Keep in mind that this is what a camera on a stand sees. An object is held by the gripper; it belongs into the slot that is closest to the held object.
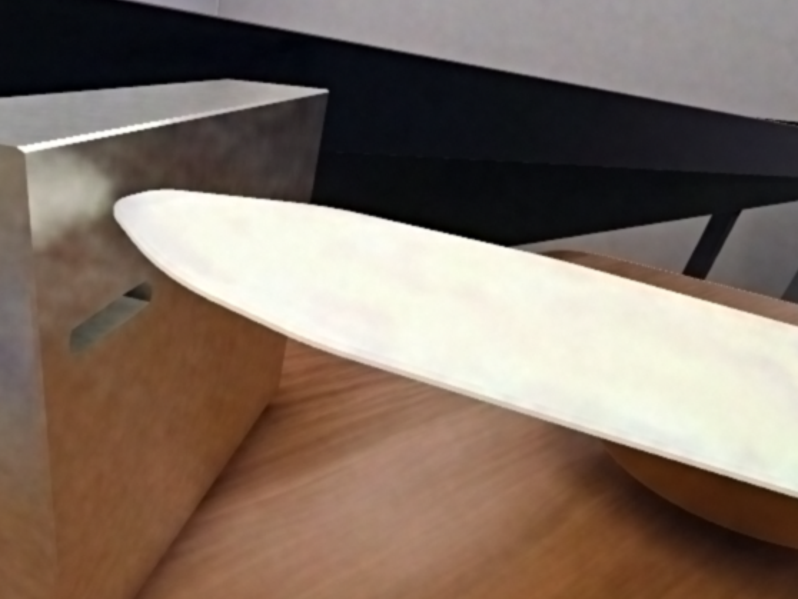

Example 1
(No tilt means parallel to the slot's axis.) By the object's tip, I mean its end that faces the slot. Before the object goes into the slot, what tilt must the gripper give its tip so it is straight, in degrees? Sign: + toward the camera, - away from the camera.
-11°
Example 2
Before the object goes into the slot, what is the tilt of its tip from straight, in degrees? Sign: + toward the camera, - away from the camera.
+11°
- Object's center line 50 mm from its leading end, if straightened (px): (606, 293)
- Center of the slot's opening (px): (115, 314)
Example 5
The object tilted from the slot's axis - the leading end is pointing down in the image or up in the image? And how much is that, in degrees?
Up, 6 degrees
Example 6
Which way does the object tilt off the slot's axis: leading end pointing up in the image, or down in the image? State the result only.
Up
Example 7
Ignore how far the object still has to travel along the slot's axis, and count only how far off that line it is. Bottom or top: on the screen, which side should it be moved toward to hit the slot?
bottom
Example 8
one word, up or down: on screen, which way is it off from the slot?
up
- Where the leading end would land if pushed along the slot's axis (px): (108, 203)
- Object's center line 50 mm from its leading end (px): (551, 347)
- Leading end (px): (116, 204)
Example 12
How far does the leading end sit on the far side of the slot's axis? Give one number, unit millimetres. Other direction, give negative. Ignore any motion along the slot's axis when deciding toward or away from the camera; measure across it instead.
-6
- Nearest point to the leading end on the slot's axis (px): (122, 316)
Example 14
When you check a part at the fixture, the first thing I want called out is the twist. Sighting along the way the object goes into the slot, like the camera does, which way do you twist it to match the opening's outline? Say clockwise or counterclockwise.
clockwise
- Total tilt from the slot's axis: 12 degrees
